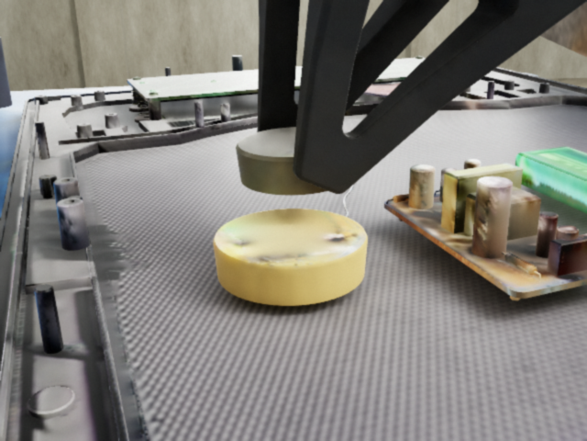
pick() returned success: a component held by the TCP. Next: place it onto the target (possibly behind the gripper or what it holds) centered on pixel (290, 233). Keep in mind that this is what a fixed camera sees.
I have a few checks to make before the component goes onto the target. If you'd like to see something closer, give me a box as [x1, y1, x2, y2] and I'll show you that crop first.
[170, 90, 450, 370]
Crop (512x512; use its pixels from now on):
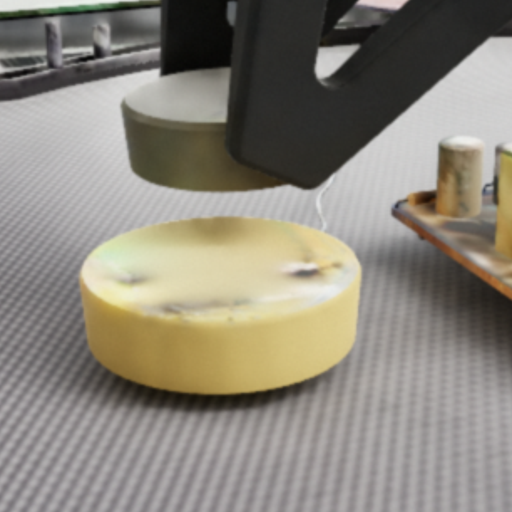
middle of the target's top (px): [219, 262]
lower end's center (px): [231, 158]
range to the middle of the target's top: 17.3 cm
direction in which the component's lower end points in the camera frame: [0.04, 0.93, 0.37]
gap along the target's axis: 9 mm
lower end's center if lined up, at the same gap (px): [218, 203]
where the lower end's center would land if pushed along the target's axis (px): [232, 211]

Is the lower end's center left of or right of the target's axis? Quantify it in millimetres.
right, 2 mm

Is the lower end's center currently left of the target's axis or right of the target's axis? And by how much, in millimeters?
right, 2 mm

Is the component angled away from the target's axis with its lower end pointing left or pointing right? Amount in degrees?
right, 1 deg

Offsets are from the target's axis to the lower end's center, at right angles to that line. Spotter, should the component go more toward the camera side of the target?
Yes

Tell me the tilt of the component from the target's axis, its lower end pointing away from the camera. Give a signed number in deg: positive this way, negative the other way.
1
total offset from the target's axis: 21 mm
